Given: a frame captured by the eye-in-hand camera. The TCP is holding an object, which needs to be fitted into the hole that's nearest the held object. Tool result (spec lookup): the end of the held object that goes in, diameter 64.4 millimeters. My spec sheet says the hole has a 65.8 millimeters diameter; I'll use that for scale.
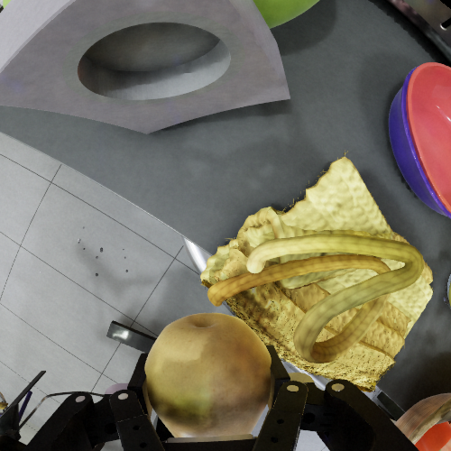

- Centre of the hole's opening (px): (154, 68)
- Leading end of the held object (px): (202, 320)
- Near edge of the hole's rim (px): (145, 23)
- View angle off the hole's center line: 56.6°
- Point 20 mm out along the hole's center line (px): (158, 104)
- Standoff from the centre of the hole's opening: 119 mm
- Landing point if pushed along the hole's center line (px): (174, 79)
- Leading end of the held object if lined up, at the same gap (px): (185, 331)
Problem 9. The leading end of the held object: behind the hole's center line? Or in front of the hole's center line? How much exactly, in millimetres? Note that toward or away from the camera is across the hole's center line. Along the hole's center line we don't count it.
Behind, 13 mm
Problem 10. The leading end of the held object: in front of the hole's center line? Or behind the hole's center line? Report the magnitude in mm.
Behind, 13 mm
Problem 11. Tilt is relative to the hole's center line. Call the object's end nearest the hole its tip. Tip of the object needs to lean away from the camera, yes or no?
Yes
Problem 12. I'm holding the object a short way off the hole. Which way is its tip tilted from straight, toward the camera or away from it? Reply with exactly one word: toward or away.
toward
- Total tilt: 1.6°
